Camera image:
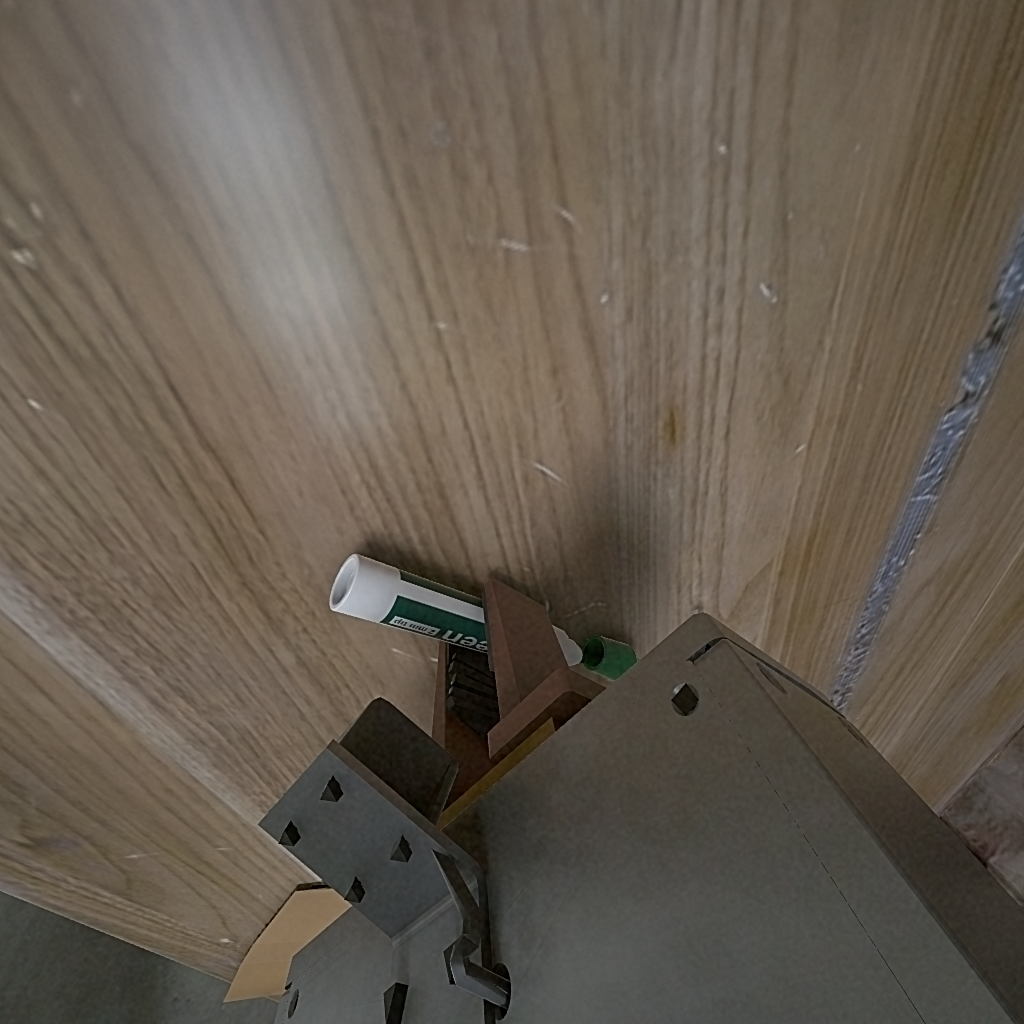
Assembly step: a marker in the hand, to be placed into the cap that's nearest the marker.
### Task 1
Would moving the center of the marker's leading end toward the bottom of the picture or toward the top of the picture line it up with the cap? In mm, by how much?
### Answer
Up, 3.7 mm
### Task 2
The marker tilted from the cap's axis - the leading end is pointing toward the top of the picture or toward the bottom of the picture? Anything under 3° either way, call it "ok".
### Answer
ok
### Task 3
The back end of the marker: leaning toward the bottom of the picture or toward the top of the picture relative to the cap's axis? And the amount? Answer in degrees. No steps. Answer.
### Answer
Down, 1°
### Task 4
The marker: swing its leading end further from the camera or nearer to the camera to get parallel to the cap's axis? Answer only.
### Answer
Nearer
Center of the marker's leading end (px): [586, 659]
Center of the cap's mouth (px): [593, 652]
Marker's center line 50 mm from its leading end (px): [504, 632]
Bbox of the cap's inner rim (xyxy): [583, 638, 603, 666]
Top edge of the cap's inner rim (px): [597, 639]
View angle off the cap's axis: 45°
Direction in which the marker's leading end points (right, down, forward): [0.74, 0.40, 0.55]
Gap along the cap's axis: 1.3 mm
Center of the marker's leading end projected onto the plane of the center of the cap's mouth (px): [588, 659]
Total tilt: 6°
